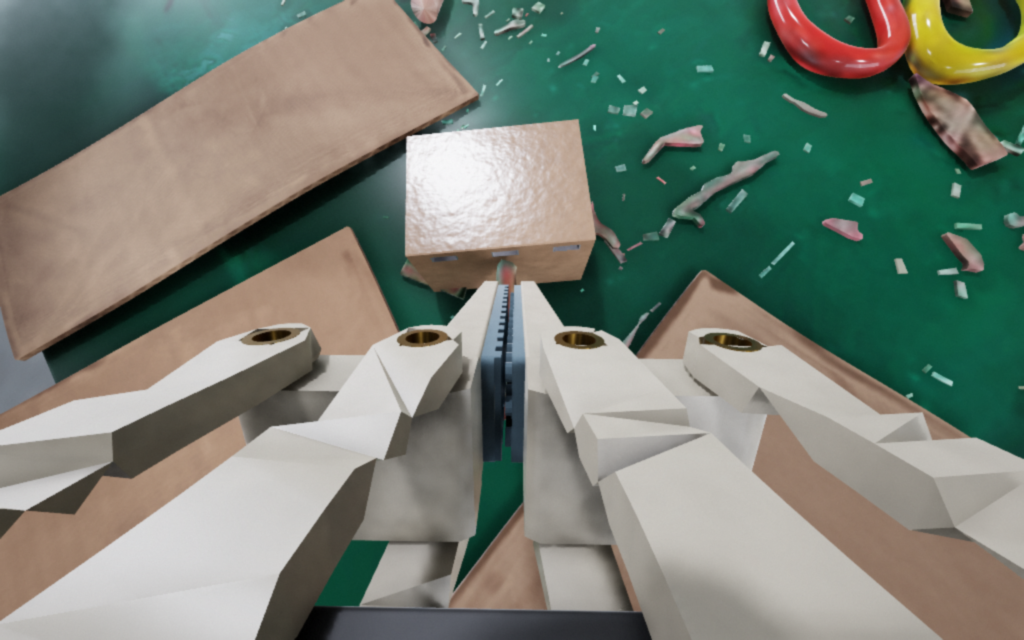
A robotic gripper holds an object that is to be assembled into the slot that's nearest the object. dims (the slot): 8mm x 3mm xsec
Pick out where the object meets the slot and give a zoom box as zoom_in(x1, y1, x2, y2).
zoom_in(450, 210, 550, 310)
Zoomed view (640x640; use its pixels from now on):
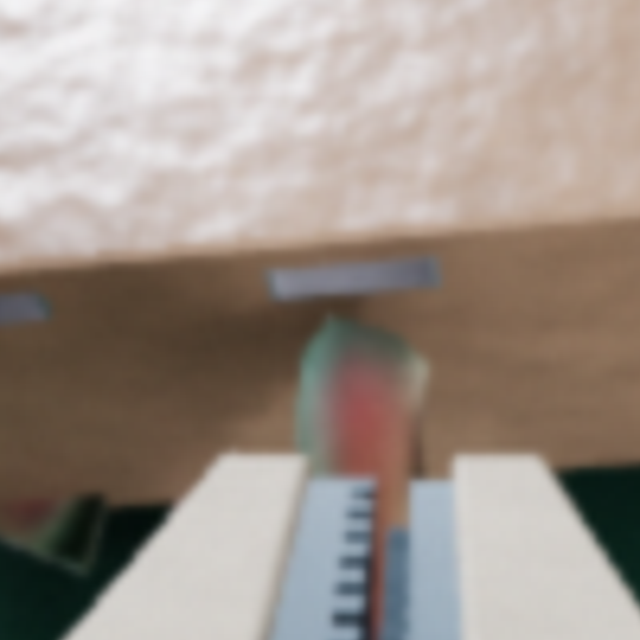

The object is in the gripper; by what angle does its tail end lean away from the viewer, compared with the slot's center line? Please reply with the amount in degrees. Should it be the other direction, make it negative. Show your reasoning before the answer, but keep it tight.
If it were straight, the object would be seen about 65° from end-on
It's seen about 66° from end-on
Its tail end leans 66 - 65 = 1° away from the viewer, so its leading end points toward the viewer
Answer: 1

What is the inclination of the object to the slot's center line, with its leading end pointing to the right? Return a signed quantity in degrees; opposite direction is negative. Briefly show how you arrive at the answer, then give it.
Leading end at (355, 322)
10 mm back along its center line: (364, 503)
If it were straight, that would be at (368, 501)
The difference has a component of 4.0 px to the left
At about 19.52 px/mm, that's 4.0 / 19.52 = 0.2 mm
Its tail end leans asin(0.2 / 10) = 1° that way, so its leading end points to the right
Answer: 1

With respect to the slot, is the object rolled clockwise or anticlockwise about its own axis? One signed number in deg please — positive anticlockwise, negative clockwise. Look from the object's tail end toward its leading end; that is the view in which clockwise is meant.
-4

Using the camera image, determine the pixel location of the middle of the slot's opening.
(353, 278)

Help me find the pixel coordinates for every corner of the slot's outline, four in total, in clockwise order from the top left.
(273, 272), (428, 258), (431, 285), (279, 298)

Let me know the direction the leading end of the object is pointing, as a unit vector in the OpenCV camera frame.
[-0.05, -0.97, 0.24]

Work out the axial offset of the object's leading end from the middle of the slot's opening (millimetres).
1.5 mm

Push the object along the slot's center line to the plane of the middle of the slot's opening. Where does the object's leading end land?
(353, 296)
